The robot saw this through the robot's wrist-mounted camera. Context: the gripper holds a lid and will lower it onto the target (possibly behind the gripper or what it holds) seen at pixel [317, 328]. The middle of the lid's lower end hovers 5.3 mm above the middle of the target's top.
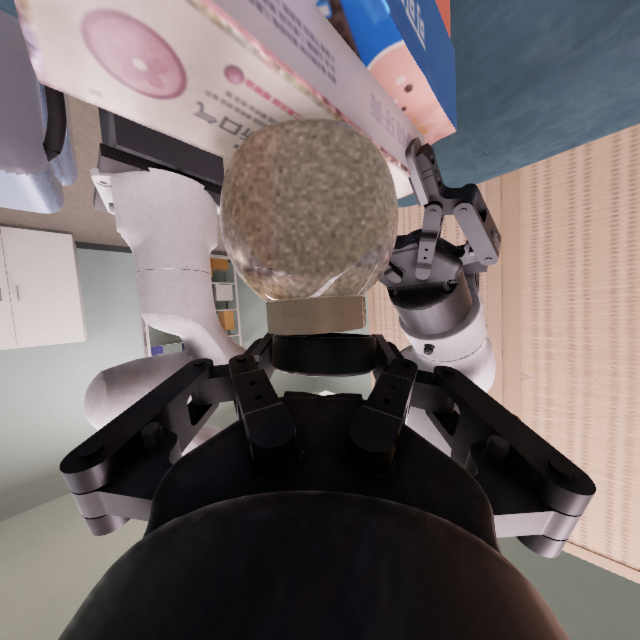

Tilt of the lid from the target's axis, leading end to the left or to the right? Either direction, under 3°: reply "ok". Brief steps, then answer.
Leading end at [324, 334]
20 mm back along its center line: [323, 365]
If it were straight, that would be at [326, 364]
The difference has a component of 2.5 px to the left
At about 1.54 px/mm, that's 2.5 / 1.54 = 1.6 mm
Its back end leans asin(1.6 / 20) = 5° that way, so its leading end points to the right
Answer: Right
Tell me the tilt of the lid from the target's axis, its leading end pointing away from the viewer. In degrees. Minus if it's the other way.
5
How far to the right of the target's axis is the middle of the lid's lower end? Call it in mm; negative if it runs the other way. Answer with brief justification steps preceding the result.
Leading end at [324, 334], target at [317, 328]
Gap along the axis ≈ 5.3 mm
Pushed straight on, it lands at [323, 326]
Its miss has a component of 6.7 px to the right
Scale that way ≈ 1.6 px/mm
Offset = 6.7 / 1.6 = 4.2 mm
Answer: 4.2
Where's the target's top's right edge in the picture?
[365, 325]
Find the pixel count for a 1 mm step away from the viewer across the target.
0.2
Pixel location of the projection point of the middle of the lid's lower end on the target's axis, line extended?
[317, 336]
